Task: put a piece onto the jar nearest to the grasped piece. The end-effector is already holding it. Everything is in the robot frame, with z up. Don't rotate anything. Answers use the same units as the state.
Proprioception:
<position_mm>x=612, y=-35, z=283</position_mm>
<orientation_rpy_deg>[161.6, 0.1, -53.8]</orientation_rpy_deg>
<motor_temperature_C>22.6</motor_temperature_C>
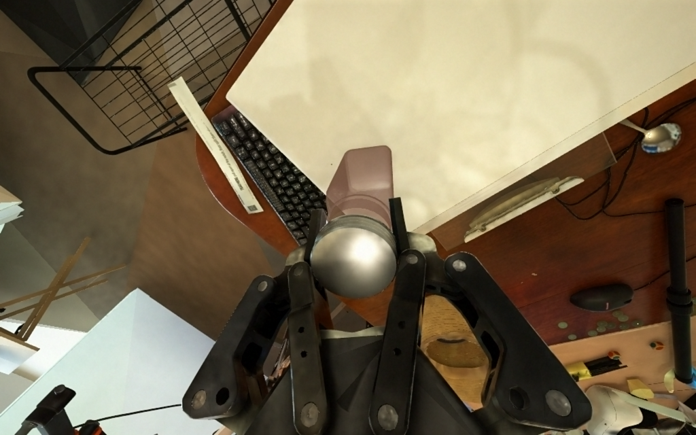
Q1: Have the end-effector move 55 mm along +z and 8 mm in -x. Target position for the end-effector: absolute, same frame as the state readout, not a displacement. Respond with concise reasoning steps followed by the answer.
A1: Now at x=612, y=-35, z=283
Move by x=-8, y=0, z=55
x: 612 - 8 = 604
y: -35 + 0 = -35
z: 283 + 55 = 338
Answer: x=604, y=-35, z=338

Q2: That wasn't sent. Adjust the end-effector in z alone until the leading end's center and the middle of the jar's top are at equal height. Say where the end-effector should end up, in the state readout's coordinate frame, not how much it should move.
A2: x=612, y=-35, z=272
